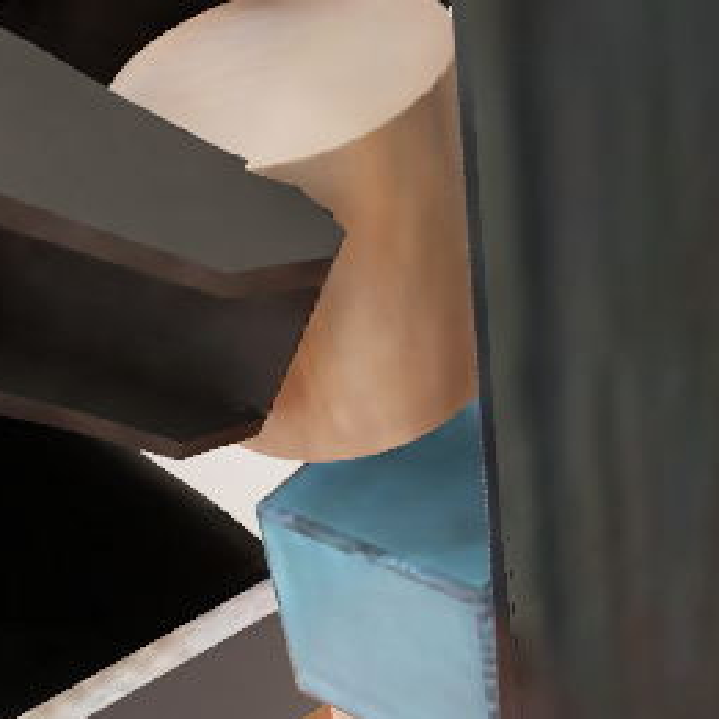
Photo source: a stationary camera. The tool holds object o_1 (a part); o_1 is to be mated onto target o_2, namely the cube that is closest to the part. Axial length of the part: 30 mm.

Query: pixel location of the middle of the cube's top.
(449, 465)
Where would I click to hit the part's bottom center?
(348, 356)
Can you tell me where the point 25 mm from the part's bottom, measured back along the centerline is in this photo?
(288, 120)
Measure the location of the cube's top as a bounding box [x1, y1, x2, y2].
[245, 354, 655, 603]
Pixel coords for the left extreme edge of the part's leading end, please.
(199, 387)
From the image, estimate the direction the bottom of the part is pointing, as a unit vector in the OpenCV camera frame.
[0.23, 0.68, 0.70]
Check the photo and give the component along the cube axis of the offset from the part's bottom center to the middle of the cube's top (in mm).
16.7 mm
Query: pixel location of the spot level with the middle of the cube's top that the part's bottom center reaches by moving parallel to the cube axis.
(371, 493)
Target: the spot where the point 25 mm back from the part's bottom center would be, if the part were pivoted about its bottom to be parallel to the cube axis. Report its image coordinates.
(305, 104)
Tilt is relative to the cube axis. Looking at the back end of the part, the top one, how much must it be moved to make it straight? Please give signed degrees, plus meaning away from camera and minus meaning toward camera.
+5.1°
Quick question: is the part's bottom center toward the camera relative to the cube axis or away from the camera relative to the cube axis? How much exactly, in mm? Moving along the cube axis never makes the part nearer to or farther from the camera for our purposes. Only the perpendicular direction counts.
toward, 2.7 mm
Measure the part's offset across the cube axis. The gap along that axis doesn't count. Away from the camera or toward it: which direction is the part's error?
Toward the camera.
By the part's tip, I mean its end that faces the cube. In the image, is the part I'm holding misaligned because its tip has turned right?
Yes
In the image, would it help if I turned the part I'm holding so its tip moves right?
No
